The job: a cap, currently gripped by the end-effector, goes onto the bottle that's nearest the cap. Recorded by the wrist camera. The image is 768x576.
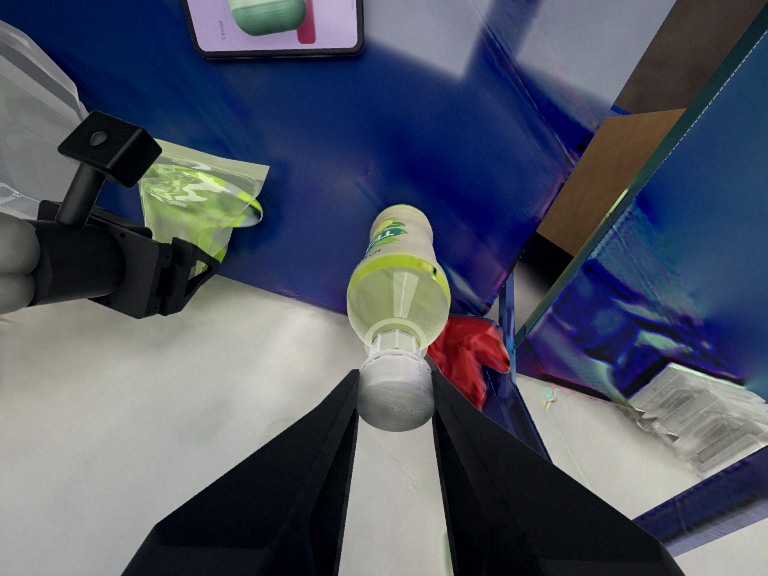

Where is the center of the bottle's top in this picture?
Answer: (395, 366)
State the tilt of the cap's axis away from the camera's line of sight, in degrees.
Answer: 47°
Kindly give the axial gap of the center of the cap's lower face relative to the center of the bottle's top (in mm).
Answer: 8 mm
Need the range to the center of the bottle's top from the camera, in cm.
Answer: 13.0 cm
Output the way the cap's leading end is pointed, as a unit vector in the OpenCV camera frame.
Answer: [0.05, -0.48, 0.88]
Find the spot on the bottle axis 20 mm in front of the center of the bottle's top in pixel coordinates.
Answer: (394, 402)
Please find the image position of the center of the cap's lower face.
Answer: (395, 376)
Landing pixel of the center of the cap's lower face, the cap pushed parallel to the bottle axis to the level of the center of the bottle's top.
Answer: (395, 363)
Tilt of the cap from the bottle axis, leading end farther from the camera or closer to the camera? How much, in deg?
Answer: 0°
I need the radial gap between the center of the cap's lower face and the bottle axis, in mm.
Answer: 2 mm
